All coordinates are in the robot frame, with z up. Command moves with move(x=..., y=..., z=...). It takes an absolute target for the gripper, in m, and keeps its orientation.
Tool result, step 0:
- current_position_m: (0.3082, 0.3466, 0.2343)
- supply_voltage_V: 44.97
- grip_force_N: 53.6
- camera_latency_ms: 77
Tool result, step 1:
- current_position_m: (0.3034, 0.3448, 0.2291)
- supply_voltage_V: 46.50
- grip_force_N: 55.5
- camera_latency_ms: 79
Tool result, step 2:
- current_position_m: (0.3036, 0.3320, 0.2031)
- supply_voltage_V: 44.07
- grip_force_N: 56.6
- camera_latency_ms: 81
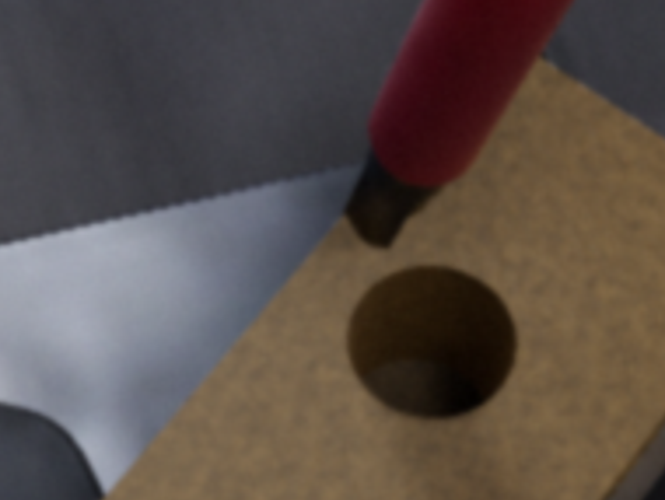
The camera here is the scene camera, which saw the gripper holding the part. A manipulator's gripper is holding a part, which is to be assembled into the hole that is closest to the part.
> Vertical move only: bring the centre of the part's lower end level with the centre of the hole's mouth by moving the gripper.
move(x=0.3036, y=0.3320, z=0.1981)
